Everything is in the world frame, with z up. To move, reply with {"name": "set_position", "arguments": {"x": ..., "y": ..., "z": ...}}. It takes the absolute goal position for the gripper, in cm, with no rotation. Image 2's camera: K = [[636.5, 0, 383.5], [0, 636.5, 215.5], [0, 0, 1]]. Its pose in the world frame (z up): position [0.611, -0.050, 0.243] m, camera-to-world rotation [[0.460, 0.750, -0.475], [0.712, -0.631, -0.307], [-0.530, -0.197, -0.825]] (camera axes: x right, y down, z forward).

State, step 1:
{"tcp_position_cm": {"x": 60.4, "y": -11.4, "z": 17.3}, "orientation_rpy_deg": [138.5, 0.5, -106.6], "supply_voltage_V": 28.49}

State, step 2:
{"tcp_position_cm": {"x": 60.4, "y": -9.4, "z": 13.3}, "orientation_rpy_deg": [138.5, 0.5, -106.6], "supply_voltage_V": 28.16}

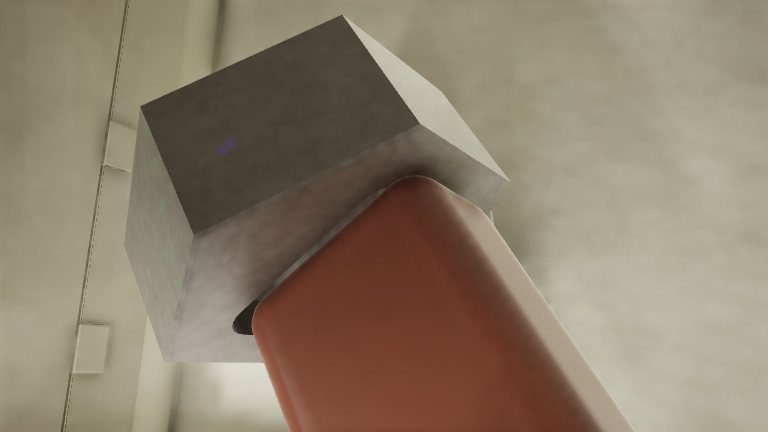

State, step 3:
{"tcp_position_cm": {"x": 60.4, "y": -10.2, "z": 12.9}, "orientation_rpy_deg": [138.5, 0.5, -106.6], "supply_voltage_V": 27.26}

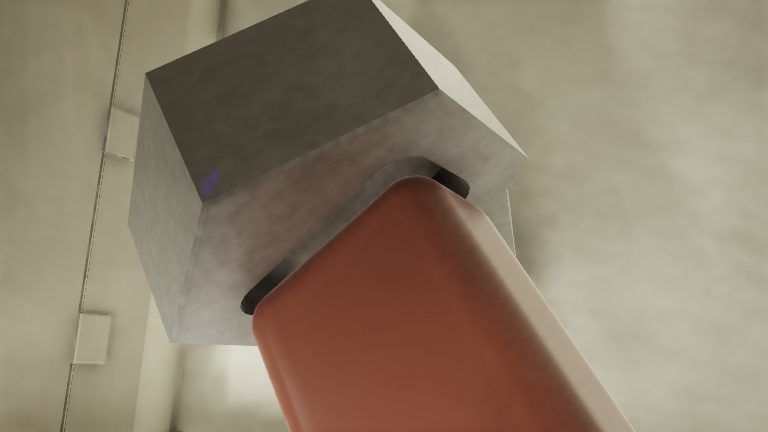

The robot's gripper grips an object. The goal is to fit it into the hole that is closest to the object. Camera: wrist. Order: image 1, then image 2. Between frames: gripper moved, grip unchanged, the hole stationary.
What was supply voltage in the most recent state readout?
27.26 V
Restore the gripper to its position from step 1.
{"name": "set_position", "arguments": {"x": 60.4, "y": -11.4, "z": 17.3}}
